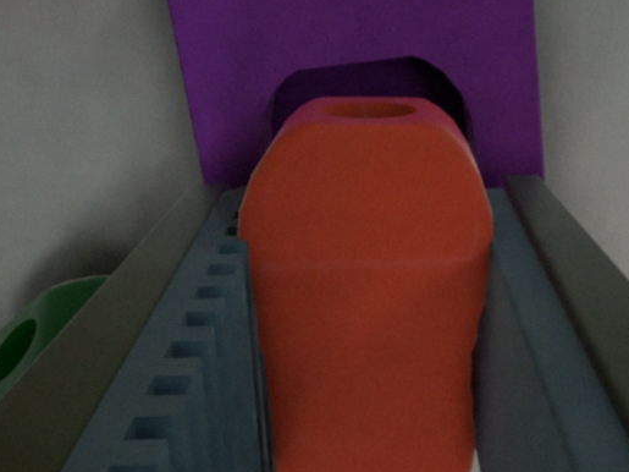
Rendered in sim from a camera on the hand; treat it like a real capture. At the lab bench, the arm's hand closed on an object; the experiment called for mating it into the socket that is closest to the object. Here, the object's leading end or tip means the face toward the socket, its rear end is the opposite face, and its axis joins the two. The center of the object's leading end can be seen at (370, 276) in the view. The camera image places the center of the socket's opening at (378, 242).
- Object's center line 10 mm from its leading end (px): (367, 317)
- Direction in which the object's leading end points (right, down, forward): [0.01, -0.30, 0.95]
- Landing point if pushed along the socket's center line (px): (371, 256)
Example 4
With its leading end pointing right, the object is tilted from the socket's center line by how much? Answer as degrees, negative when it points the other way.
1
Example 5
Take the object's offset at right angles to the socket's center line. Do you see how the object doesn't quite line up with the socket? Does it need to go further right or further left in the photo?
It needs to go further right.
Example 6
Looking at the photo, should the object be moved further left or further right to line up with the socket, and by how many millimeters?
Further right, 0.7 mm
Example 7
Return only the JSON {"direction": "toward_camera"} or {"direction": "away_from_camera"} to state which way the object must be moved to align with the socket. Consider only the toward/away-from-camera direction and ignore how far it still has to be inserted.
{"direction": "toward_camera"}
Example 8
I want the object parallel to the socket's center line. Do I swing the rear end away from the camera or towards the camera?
Away
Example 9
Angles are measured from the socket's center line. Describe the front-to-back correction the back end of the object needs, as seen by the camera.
Leaning away from the camera
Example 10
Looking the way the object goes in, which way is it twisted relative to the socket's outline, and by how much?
Clockwise, 7°
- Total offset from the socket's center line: 1.7 mm
